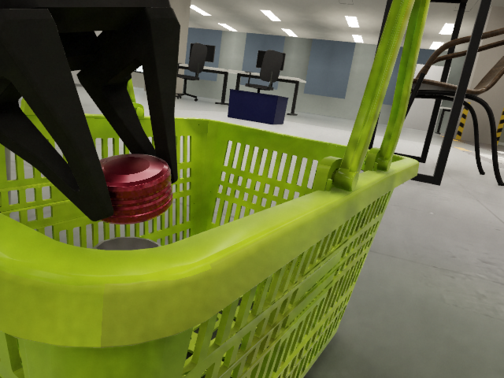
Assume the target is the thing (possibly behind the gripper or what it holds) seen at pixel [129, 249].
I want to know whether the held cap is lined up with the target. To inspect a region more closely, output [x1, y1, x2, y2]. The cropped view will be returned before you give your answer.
[20, 100, 190, 270]
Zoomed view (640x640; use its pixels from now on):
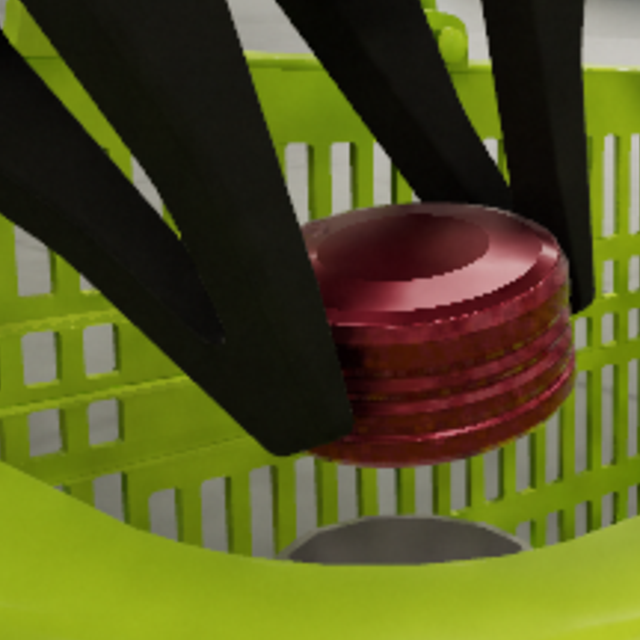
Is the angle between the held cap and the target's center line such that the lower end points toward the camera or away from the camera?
away
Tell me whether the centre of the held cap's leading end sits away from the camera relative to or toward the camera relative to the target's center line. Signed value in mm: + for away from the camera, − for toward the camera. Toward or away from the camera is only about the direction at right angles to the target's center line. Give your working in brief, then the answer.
Lower end at (423, 390), target at (412, 561)
Gap along the axis ≈ 23.3 mm
Pushed straight on, it lands at (411, 560)
Its miss has a component of 1.2 px away from the camera
Scale that way ≈ 3.16 px/mm
Offset = 1.2 / 3.16 = 0.4 mm
=> 0.4
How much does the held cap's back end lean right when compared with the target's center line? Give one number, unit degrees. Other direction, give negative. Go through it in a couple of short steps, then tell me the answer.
Lower end at (423, 390)
20 mm back along its center line: (404, 247)
If it were straight, that would be at (433, 237)
The difference has a component of 28.5 px left
At about 8.59 px/mm, that's 28.5 / 8.59 = 3.3 mm
Its back end leans asin(3.3 / 20) = 9° that way, so its lower end points right
=> -9
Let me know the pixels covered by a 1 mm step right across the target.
8.0
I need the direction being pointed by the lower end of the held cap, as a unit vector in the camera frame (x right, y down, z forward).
[-0.03, 0.89, 0.46]
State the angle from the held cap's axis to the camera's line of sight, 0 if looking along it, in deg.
61°
